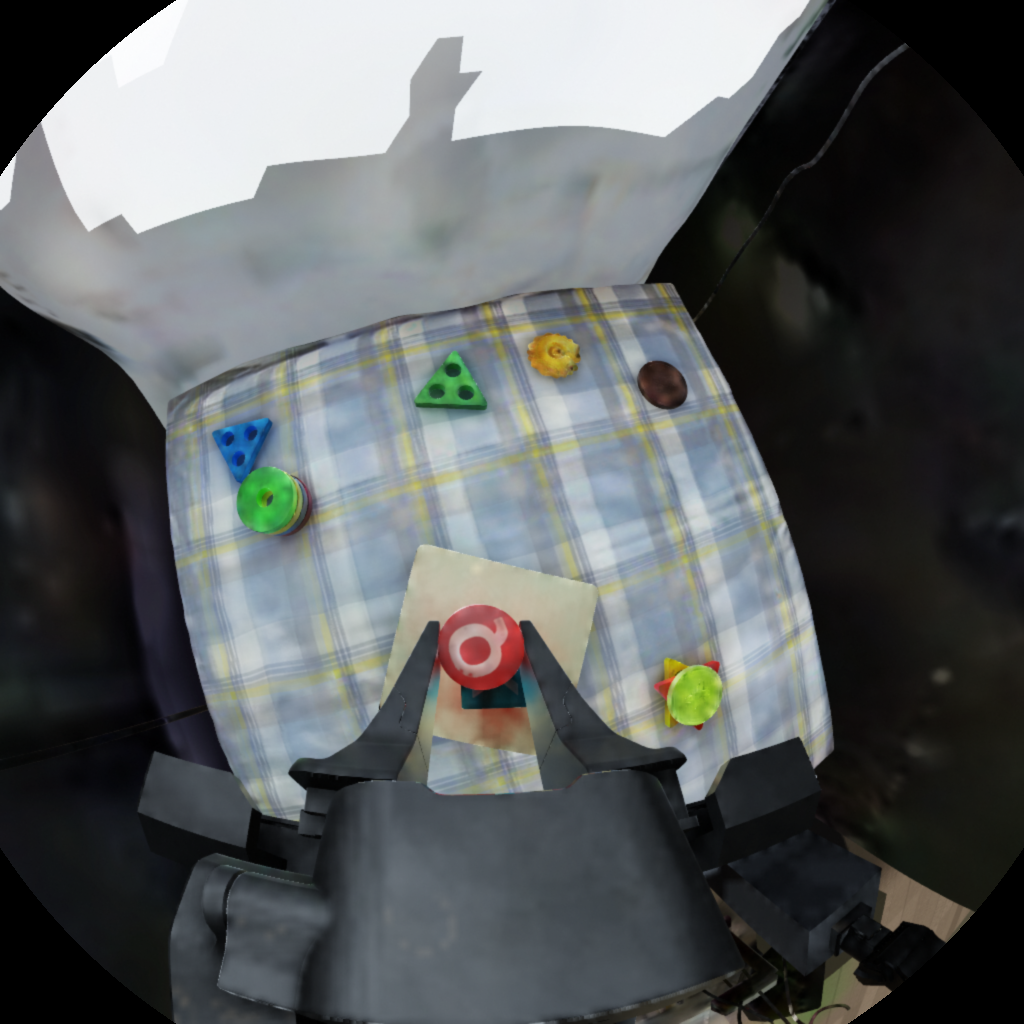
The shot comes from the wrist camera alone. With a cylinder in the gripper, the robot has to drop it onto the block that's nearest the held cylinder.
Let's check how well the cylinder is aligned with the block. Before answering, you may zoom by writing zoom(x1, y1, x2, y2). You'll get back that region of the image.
zoom(380, 540, 610, 770)
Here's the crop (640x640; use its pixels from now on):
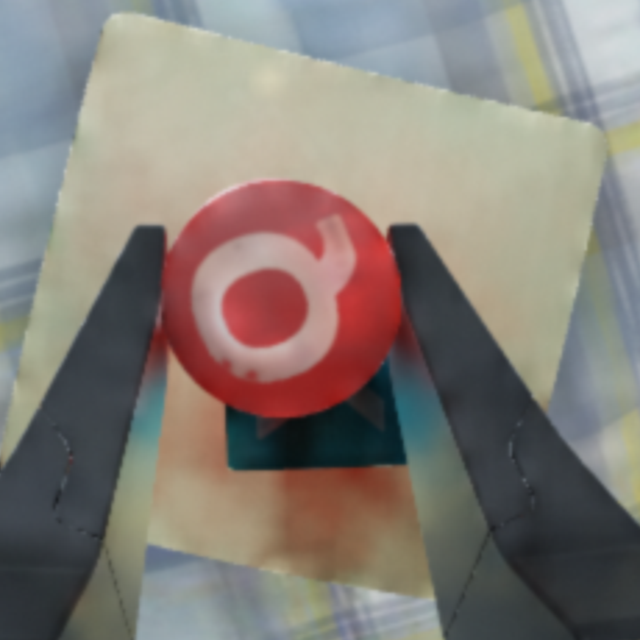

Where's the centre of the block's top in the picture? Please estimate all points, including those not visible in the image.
[320, 379]

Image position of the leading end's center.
[273, 279]

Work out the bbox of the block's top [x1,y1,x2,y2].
[221, 281, 417, 473]

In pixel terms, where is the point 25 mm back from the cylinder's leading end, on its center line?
[280, 297]

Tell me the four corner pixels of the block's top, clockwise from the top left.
[221, 285], [414, 281], [417, 466], [225, 473]

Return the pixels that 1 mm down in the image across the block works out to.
6.4

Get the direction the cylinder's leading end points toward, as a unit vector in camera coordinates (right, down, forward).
[-0.11, 0.21, 0.97]

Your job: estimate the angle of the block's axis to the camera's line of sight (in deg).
12°

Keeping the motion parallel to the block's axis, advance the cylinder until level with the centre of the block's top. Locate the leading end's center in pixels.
[273, 278]

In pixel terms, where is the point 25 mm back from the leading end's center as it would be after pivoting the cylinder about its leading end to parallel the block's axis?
[280, 299]

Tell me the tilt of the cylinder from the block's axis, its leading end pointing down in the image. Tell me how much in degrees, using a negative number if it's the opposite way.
0

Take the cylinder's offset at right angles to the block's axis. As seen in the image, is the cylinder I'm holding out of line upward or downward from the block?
upward

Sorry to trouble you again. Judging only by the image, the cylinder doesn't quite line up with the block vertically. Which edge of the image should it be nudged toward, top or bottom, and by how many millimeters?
Bottom, 16 mm
